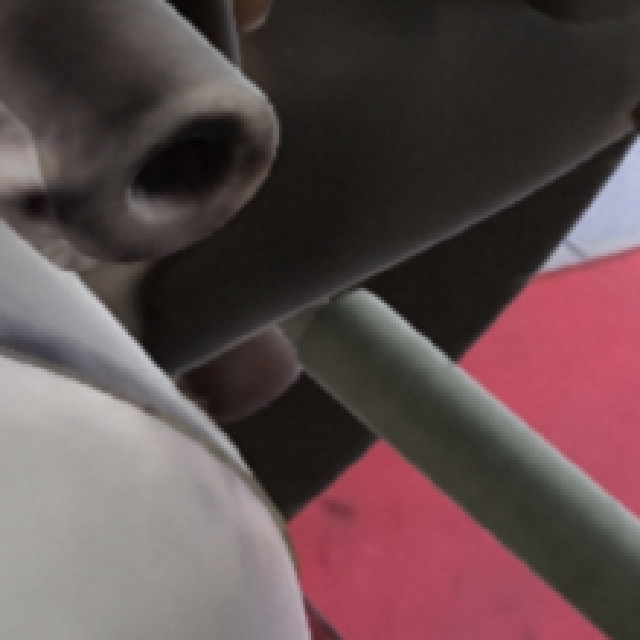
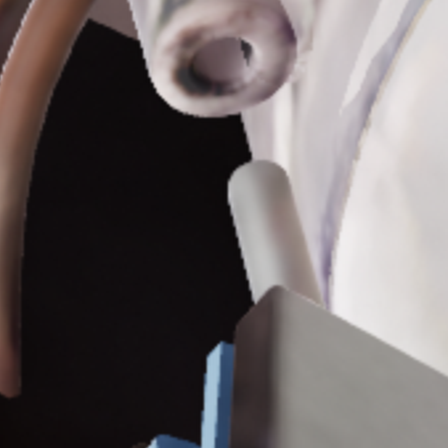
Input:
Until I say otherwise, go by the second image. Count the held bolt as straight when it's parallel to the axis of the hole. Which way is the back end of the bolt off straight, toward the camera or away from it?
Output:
Toward the camera, by 7°.

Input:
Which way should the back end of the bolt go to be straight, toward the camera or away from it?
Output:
Away from the camera, by 7°.

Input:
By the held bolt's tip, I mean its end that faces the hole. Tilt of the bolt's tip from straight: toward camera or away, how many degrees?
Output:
Away, 7°
